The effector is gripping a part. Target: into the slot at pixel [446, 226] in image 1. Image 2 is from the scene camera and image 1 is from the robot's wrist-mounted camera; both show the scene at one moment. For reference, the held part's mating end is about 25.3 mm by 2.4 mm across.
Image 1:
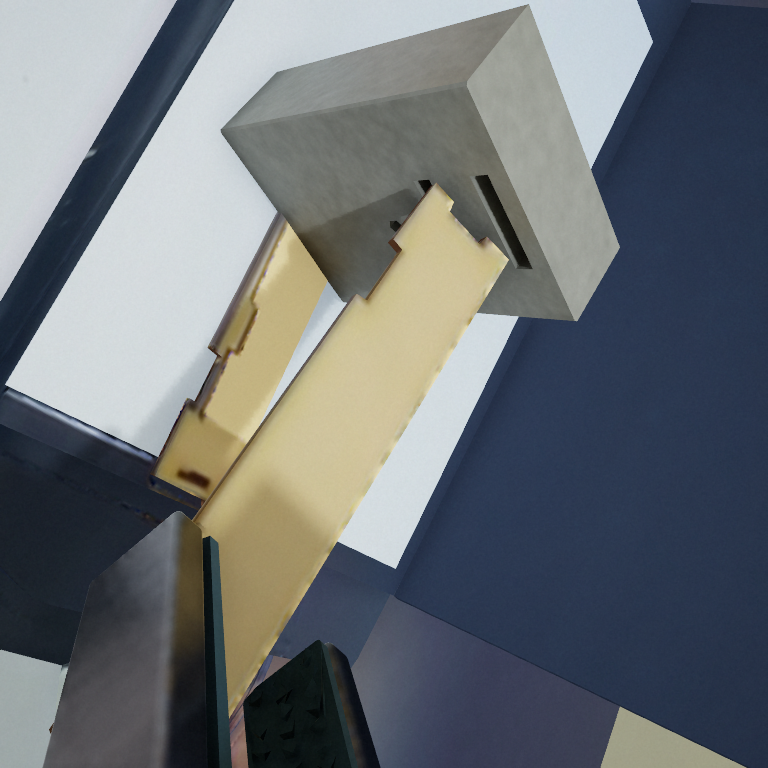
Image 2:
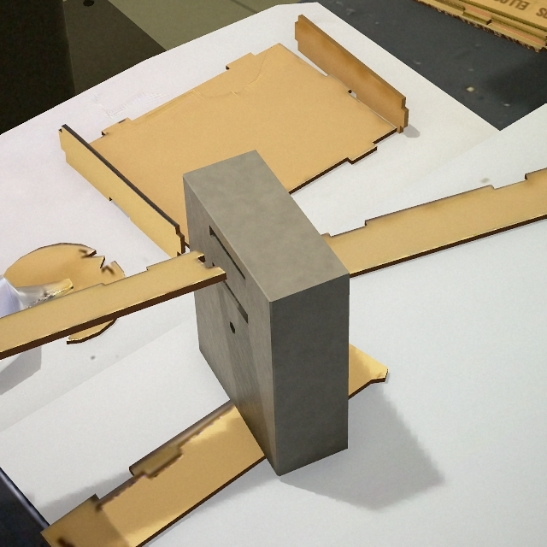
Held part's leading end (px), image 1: (470, 223)
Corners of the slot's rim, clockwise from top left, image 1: (413, 180), (429, 179), (476, 267), (461, 267)
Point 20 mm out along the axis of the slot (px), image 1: (404, 283)
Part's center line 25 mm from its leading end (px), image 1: (417, 301)
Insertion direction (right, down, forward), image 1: [0.52, -0.76, 0.39]
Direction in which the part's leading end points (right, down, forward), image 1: [0.50, -0.77, 0.40]
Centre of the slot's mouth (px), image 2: (230, 292)
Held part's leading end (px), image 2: (213, 263)
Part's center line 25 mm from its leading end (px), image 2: (142, 288)
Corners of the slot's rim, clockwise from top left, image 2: (212, 261), (247, 314), (248, 325), (213, 271)
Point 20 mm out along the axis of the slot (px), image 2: (174, 313)
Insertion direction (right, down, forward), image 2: [0.90, -0.33, 0.29]
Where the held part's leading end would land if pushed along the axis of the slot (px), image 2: (223, 260)
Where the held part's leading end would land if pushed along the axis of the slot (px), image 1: (478, 212)

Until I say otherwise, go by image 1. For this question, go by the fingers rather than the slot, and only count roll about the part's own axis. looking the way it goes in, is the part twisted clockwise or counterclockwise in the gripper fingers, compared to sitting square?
counterclockwise

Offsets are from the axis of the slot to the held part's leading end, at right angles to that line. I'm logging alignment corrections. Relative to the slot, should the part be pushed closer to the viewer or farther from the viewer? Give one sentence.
It should be pushed farther from the viewer.

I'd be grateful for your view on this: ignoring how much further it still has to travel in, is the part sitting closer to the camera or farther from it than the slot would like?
closer

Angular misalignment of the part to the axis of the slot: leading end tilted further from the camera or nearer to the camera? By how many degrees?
1° further

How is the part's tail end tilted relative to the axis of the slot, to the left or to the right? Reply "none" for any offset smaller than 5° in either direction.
none

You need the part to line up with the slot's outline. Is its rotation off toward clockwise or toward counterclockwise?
It's off toward counterclockwise.

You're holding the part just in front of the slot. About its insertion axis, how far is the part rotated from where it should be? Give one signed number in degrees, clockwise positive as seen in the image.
-22°

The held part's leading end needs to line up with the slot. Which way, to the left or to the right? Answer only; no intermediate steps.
Left

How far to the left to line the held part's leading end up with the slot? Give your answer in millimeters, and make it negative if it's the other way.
+4

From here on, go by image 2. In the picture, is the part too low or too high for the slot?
It's too high in the picture.
